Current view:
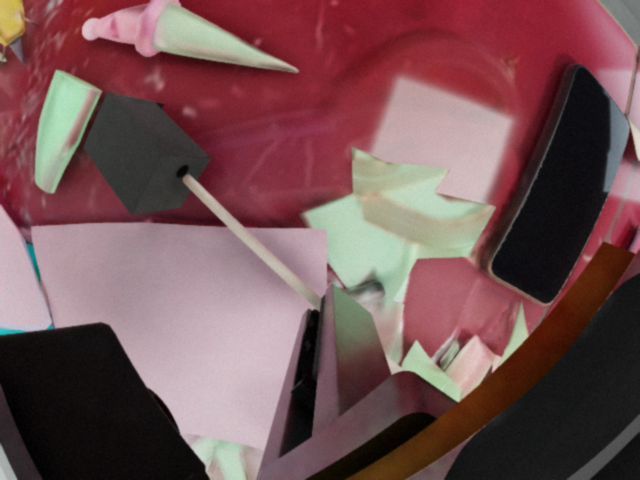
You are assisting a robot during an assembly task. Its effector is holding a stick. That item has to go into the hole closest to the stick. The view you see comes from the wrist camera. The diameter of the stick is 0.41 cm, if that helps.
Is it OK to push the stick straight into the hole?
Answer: Yes. It's lined up and straight, so slide it straight in.
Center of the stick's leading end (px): [185, 177]
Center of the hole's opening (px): [182, 171]
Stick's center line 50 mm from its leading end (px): [270, 260]
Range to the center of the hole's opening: 13.5 cm
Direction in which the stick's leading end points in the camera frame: [-0.74, -0.66, 0.08]
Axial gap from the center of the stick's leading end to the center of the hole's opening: 0.0032 m
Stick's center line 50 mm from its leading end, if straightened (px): [268, 262]
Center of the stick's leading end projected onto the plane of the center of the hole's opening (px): [181, 172]
